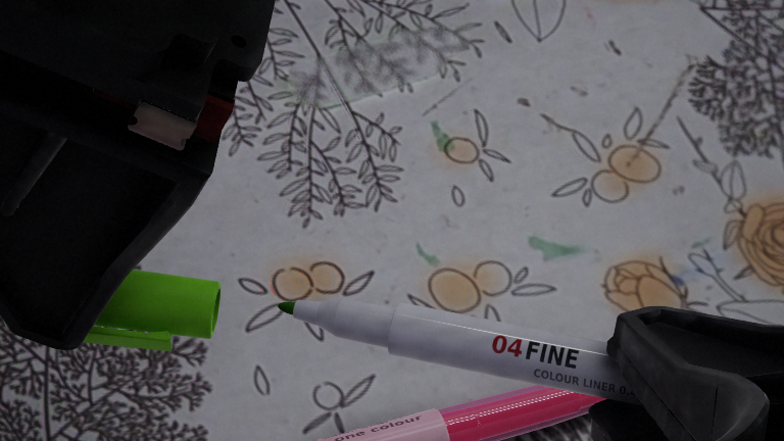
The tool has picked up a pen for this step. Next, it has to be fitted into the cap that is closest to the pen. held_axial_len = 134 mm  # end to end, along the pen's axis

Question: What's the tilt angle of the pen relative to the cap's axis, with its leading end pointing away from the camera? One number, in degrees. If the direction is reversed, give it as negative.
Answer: 12
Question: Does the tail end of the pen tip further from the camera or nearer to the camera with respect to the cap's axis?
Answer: Nearer
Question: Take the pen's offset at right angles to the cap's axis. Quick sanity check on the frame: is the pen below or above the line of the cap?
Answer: Above
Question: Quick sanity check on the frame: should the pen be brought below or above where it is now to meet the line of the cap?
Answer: Below
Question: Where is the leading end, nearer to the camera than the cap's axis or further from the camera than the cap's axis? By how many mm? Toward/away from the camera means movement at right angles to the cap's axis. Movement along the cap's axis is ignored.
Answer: Hard to tell from this view: somewhere between 1.0 mm further and 11.0 mm further. I'd look again from closer, or from another side.
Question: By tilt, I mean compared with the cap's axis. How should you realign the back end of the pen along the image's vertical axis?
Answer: Tilt it up
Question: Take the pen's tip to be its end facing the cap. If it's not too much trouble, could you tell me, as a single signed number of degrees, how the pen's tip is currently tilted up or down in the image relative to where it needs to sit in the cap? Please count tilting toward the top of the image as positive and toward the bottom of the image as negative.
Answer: +4°
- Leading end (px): (277, 305)
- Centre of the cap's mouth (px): (215, 310)
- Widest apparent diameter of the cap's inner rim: 44 px
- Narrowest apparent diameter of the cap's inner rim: 4 px
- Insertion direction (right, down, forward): [-0.99, -0.13, 0.01]
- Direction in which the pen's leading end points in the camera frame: [-0.96, -0.18, 0.22]
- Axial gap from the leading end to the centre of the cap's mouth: 11.4 mm
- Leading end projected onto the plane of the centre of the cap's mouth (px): (219, 297)
